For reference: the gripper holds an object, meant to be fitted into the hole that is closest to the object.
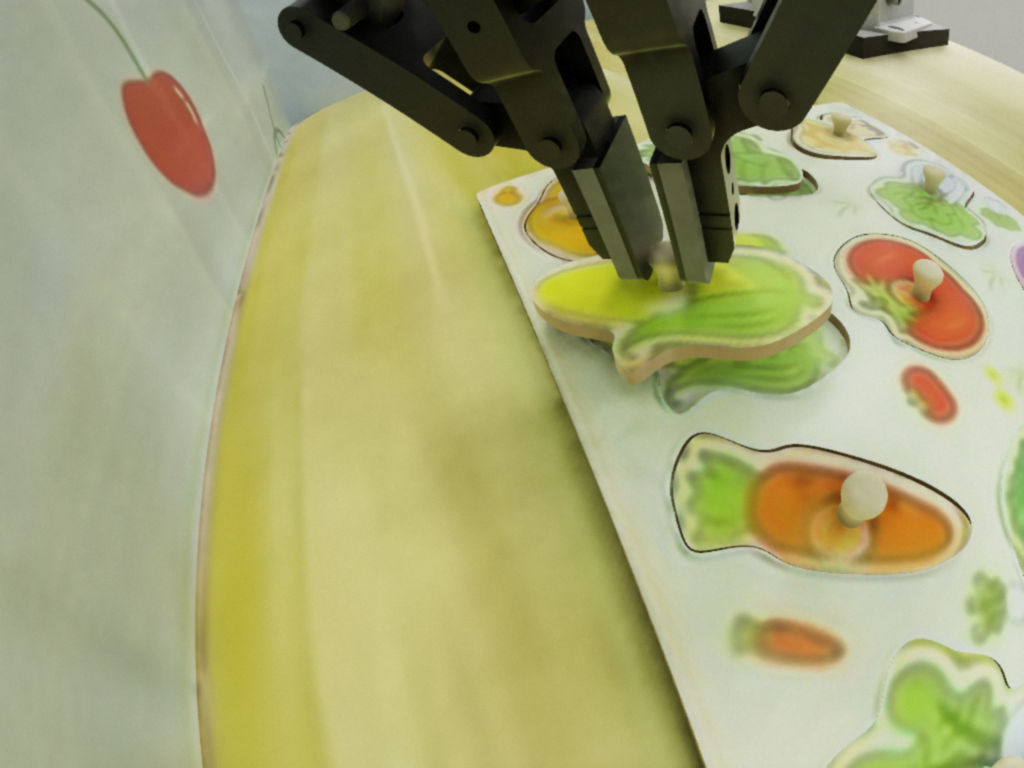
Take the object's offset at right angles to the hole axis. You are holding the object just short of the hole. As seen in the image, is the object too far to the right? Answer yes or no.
No
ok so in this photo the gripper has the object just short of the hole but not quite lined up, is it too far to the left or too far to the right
too far to the left
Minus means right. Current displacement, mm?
10.0 mm
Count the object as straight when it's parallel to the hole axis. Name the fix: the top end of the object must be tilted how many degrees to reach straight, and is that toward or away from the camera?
5 degrees toward the camera
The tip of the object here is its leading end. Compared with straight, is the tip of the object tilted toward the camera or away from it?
The tip is tilted 5° toward the camera.
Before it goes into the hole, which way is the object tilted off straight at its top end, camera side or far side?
Far side
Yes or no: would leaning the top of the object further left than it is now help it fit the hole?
no
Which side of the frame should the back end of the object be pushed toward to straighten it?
Right
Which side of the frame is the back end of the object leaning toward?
Left
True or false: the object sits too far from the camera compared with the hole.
False
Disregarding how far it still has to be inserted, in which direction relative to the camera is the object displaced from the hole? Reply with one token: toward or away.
toward
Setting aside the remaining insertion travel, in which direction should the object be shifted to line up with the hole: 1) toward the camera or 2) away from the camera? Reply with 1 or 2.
2
